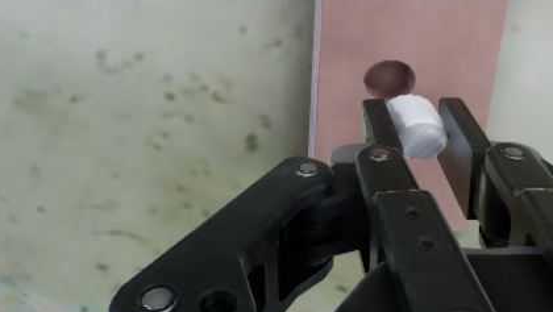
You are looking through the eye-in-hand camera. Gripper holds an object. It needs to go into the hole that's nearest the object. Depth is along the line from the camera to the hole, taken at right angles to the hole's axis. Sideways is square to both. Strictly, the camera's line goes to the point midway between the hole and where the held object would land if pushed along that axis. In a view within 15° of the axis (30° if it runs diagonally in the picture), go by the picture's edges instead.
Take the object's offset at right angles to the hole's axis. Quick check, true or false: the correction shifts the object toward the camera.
False
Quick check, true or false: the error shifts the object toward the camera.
True
